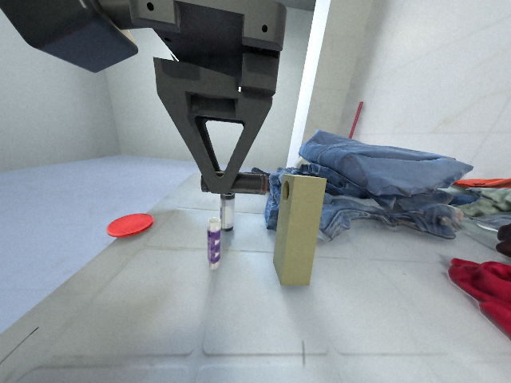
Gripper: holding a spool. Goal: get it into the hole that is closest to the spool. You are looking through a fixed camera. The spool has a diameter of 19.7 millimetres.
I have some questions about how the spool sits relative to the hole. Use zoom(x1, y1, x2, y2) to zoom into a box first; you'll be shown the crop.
zoom(180, 130, 340, 290)
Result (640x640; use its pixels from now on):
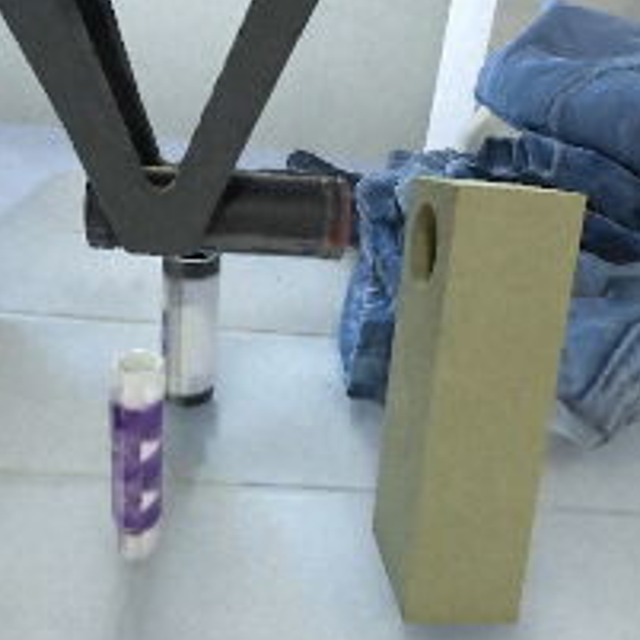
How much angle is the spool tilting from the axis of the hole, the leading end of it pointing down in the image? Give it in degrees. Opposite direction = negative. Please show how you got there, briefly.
Leading end at (341, 219)
50 mm back along its center line: (125, 207)
If it were straight, that would be at (126, 203)
The difference has a component of 4.0 px down in the image
At about 4.4 px/mm, that's 4.0 / 4.4 = 0.9 mm
Its rear end leans asin(0.9 / 50) = 1° that way, so its leading end points up in the image
Answer: -1
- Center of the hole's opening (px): (422, 245)
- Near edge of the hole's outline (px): (437, 247)
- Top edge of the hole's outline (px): (426, 202)
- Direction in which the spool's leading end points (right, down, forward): [0.99, 0.05, 0.13]
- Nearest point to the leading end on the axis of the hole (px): (339, 239)
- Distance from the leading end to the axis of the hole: 4.6 mm
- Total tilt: 1°
